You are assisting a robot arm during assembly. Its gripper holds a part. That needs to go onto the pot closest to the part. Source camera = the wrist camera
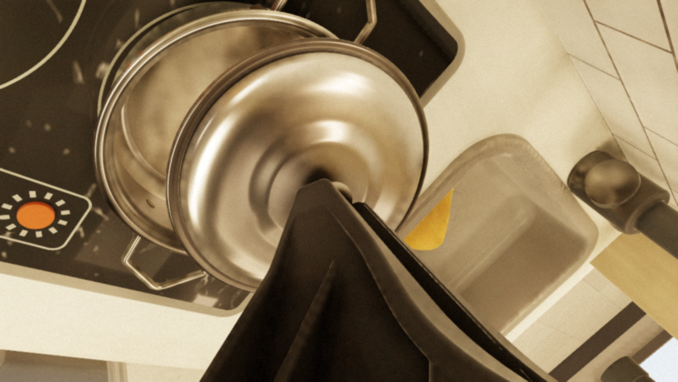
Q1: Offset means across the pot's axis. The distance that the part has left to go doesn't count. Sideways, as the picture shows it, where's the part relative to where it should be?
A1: Too far right

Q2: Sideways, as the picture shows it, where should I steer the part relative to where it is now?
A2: Further left

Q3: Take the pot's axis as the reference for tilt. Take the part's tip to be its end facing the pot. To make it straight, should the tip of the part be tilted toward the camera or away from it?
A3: The tip should be tilted 10° toward the camera.

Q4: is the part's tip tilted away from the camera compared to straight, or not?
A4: yes

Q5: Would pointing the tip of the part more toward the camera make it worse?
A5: No
